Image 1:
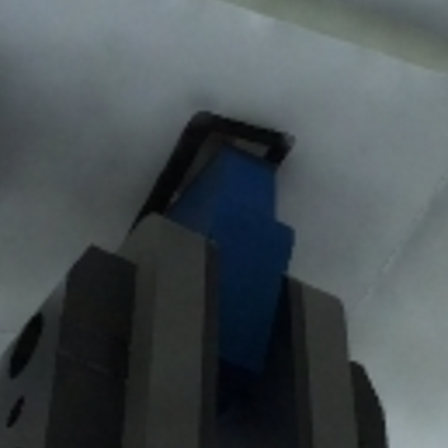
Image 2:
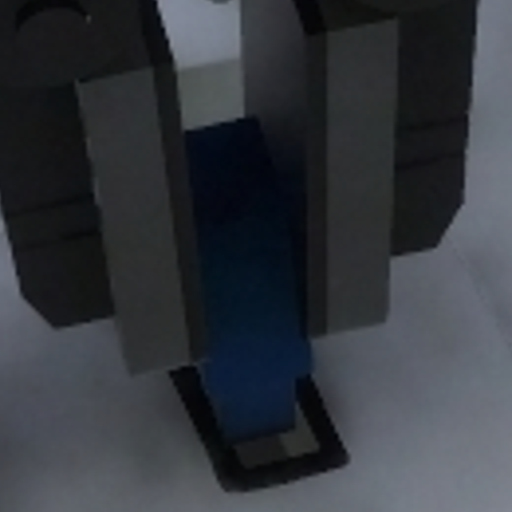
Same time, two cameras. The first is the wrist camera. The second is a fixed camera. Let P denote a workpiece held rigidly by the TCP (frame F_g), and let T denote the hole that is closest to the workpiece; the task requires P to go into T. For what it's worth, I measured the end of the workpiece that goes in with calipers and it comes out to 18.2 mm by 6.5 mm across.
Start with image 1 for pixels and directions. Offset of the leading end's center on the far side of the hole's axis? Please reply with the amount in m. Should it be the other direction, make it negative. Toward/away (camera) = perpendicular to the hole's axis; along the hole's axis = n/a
-0.001
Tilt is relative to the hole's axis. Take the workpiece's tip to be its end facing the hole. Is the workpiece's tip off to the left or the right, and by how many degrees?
The right, 10°
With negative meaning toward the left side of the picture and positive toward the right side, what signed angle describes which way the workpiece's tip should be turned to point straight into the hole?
-10°
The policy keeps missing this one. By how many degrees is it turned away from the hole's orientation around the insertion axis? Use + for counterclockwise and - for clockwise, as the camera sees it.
-6°
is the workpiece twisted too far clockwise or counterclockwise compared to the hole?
clockwise
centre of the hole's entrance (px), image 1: (203, 204)
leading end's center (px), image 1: (206, 205)
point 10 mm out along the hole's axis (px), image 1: (216, 266)
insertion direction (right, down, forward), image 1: [-0.19, -0.59, 0.78]
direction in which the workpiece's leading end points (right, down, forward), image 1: [-0.02, -0.62, 0.78]
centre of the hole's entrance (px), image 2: (245, 379)
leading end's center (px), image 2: (235, 355)
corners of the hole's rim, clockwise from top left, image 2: (170, 313), (248, 295), (324, 449), (243, 469)
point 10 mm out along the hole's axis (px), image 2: (252, 301)
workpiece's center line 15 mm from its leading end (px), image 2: (227, 253)
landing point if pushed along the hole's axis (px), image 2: (233, 370)
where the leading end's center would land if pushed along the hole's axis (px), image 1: (203, 194)
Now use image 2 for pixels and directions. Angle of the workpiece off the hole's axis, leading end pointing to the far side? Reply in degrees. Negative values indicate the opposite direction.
+9
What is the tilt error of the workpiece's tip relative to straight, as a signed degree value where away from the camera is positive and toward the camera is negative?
+9°
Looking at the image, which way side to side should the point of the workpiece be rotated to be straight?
Left
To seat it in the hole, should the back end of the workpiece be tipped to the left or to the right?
right
